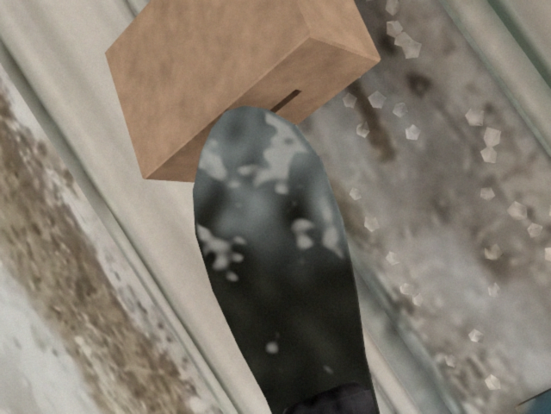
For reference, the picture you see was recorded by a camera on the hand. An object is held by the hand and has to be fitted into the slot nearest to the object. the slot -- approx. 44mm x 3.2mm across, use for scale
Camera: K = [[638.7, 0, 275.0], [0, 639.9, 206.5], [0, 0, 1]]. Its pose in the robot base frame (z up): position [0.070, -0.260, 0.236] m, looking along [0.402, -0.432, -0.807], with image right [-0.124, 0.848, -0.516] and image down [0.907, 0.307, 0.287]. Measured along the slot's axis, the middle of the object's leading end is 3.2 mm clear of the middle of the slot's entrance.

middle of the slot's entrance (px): (250, 129)
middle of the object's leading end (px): (227, 111)
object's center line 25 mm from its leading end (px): (251, 188)
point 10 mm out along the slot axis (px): (260, 157)
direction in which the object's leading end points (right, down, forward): [-0.29, -0.87, 0.40]
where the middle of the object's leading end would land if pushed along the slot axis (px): (223, 101)
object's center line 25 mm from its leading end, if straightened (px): (255, 190)
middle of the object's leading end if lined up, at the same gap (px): (253, 138)

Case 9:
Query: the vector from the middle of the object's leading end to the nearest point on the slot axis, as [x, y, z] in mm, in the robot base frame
[12.5, -2.1, -19.2]

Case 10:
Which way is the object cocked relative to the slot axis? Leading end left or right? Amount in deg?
1.7° right

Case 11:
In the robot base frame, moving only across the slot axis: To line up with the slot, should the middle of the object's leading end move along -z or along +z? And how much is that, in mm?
19 mm -z

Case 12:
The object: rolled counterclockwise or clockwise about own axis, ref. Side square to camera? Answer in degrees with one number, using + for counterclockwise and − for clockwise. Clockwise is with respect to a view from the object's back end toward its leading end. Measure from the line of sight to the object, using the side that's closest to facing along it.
28.9

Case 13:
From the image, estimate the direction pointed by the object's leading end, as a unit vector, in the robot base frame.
[-0.59, -0.69, -0.42]

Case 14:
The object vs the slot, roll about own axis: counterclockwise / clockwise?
clockwise

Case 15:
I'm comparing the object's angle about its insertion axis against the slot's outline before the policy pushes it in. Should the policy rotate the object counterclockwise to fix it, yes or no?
Yes.

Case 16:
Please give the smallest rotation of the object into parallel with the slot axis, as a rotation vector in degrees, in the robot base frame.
[-3, 4, -2]

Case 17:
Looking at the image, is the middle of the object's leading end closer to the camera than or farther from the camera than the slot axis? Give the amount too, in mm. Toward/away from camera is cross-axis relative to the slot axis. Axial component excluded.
23 mm closer

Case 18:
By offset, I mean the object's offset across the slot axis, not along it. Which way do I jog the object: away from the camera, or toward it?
away

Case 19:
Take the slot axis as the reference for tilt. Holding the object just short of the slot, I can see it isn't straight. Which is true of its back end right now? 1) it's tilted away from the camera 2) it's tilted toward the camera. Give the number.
2
